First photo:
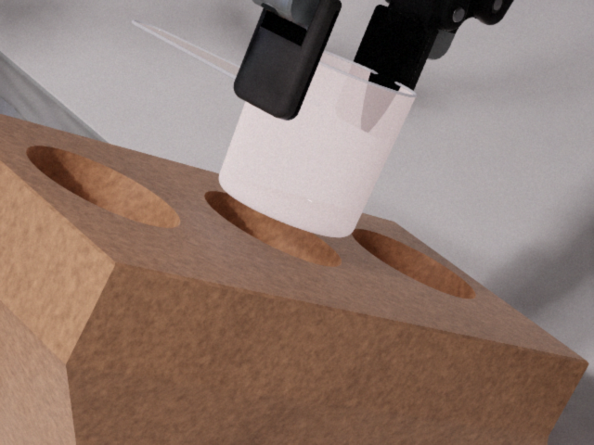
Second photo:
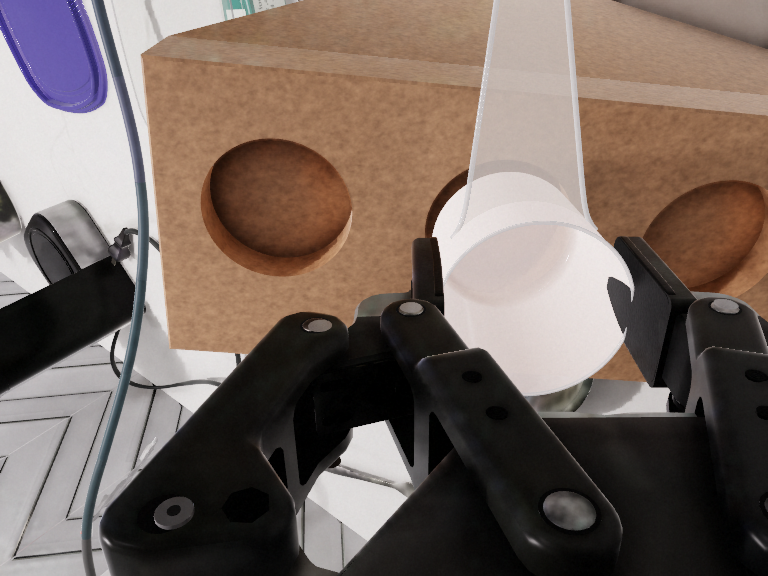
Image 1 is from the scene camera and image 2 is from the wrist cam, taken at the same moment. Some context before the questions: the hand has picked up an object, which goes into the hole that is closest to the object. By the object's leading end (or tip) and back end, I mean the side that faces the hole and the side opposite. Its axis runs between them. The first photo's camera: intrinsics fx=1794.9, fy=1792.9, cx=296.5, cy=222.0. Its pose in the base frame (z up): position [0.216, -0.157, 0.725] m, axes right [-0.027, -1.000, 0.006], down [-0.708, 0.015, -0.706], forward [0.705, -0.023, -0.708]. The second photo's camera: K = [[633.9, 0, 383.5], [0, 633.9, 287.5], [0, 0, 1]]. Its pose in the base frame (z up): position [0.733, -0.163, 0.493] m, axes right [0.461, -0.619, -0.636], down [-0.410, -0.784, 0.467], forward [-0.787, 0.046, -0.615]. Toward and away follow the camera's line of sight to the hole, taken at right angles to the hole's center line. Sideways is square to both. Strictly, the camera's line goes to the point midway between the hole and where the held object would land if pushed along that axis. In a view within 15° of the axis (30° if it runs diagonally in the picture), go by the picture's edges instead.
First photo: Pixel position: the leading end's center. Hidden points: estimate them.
[282, 211]
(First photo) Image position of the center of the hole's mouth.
[273, 228]
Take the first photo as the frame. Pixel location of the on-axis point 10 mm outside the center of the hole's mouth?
[288, 199]
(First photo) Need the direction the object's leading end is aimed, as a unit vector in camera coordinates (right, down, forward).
[-0.38, 0.91, 0.17]
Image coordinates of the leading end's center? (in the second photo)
[502, 239]
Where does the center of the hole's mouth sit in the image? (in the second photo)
[498, 230]
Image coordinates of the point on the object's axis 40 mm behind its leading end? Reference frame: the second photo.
[527, 299]
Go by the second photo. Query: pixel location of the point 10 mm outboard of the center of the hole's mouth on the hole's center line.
[503, 245]
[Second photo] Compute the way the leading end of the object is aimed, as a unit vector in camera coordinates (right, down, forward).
[0.01, -0.45, 0.89]
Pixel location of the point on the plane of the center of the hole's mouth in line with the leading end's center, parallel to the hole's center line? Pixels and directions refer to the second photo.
[499, 230]
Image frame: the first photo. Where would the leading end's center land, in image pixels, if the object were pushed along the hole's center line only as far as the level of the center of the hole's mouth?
[274, 228]
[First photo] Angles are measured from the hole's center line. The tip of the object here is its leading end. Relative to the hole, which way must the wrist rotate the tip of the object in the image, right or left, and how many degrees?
Left, 5 degrees
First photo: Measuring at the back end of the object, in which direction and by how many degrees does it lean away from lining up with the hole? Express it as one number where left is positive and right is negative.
+5°
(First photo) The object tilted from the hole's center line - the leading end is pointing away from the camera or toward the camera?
toward
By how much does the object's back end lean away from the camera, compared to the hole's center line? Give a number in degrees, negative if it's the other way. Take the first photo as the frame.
+2
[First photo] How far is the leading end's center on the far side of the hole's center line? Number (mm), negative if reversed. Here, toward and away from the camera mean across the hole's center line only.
+0.3
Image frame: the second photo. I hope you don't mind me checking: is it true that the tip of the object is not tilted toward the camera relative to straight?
Yes
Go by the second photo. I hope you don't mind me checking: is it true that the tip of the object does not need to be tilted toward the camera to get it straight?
No
